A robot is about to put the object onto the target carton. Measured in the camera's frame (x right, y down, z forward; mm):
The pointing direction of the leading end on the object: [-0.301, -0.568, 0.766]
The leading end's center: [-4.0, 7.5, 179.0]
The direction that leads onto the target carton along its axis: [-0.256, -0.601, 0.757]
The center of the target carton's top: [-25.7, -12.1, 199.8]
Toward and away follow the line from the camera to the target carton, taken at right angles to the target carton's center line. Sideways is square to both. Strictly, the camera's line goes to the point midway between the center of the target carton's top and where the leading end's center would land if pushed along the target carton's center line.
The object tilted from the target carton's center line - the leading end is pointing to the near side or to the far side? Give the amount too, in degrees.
far side, 1 degree
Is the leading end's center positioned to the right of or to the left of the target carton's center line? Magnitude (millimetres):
right, 13 mm
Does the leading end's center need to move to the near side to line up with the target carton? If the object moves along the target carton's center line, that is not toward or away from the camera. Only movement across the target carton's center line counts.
yes
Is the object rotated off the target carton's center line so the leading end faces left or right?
left
